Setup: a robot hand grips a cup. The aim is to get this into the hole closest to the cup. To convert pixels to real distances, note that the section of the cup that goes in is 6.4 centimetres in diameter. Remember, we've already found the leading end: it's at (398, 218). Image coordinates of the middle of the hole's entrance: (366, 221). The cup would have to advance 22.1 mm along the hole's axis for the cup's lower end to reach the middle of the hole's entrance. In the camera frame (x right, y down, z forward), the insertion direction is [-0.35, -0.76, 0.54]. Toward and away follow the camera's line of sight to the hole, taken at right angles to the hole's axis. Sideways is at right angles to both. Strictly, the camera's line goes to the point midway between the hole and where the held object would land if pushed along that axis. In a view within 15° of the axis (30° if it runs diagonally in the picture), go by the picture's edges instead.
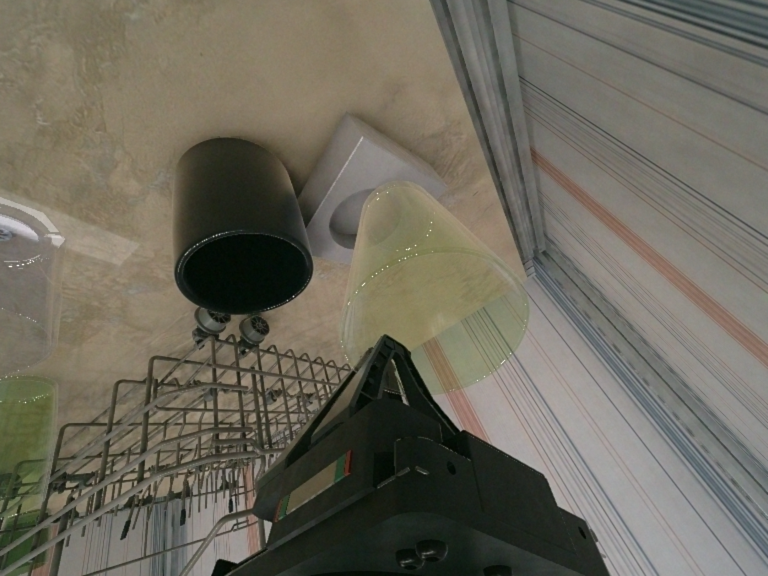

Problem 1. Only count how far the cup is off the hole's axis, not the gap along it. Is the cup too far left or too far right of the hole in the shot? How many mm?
Right, 25 mm
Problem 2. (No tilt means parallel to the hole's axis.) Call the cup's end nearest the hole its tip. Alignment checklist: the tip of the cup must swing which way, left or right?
left
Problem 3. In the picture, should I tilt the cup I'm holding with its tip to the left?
Yes
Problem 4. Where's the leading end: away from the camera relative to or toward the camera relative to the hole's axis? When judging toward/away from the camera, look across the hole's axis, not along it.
Toward
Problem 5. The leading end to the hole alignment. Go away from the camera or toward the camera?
Away
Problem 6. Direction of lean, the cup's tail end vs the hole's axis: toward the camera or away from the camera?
Toward
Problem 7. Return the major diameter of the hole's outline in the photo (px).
77 px
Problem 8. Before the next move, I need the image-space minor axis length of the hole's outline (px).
56 px
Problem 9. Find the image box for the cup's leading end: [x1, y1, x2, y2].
[360, 180, 435, 252]
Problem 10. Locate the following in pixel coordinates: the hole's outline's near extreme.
(350, 195)
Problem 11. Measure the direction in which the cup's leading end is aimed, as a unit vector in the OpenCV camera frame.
[-0.07, -0.54, 0.84]
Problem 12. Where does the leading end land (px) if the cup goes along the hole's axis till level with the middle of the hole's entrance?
(388, 202)
